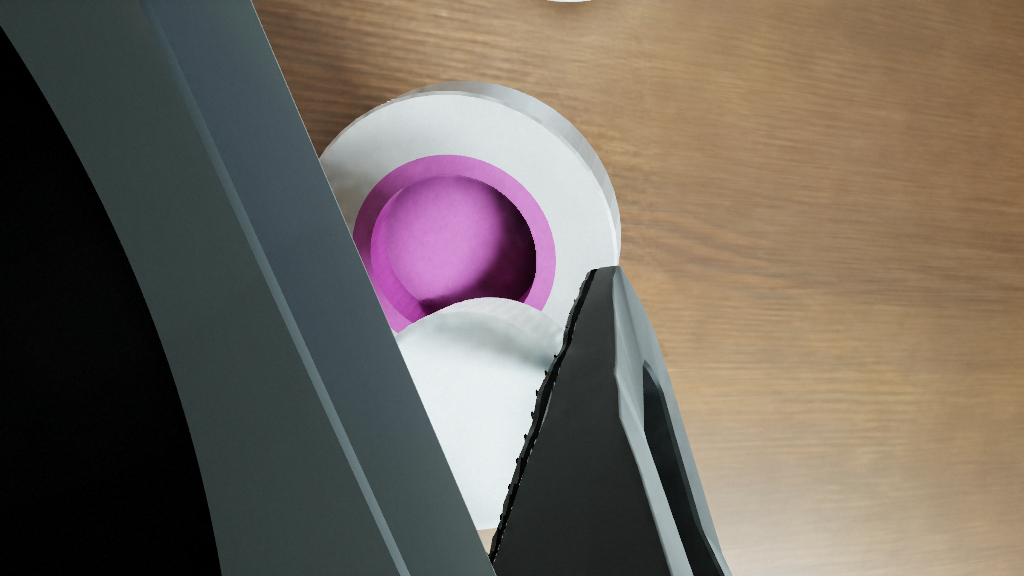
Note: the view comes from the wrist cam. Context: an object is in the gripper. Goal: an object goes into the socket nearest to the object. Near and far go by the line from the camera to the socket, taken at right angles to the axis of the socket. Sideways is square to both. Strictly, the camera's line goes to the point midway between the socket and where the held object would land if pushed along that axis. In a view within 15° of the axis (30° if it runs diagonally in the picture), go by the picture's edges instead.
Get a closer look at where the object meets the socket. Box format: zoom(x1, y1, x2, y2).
zoom(340, 0, 880, 540)
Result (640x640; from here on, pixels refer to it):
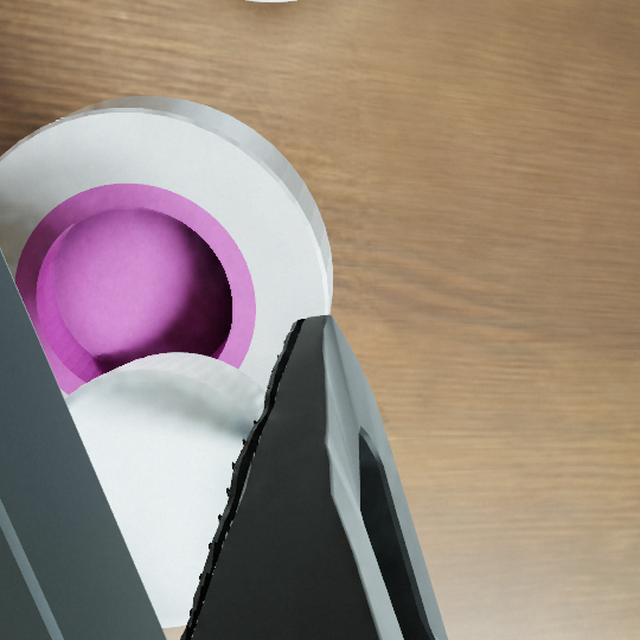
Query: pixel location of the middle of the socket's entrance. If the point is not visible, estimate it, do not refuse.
(133, 305)
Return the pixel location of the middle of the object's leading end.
(181, 470)
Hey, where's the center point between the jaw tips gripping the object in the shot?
(172, 439)
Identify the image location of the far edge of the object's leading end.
(123, 567)
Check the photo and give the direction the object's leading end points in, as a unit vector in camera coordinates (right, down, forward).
[0.22, -0.10, 0.97]
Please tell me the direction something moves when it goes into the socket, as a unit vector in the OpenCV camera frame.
[0.15, -0.33, 0.93]
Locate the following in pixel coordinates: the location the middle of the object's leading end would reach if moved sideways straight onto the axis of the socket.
(72, 389)
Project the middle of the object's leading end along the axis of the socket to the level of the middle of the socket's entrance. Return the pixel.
(220, 371)
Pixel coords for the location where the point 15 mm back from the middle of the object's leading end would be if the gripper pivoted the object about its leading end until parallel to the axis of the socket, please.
(157, 529)
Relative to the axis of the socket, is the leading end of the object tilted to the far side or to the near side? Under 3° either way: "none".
Far side
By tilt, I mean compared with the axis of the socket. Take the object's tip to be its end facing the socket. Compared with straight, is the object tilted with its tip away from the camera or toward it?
It's tilted with its tip away from the camera.
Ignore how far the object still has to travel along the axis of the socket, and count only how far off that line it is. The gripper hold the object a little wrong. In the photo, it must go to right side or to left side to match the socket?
Left side
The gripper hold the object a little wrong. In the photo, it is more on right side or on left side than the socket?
Right side
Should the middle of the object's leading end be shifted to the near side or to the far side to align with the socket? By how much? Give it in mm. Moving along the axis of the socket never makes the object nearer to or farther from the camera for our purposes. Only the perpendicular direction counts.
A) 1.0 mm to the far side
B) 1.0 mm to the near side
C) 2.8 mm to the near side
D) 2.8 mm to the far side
C
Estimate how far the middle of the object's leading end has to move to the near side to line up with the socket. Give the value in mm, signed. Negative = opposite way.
2.8
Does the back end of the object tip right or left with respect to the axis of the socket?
Left
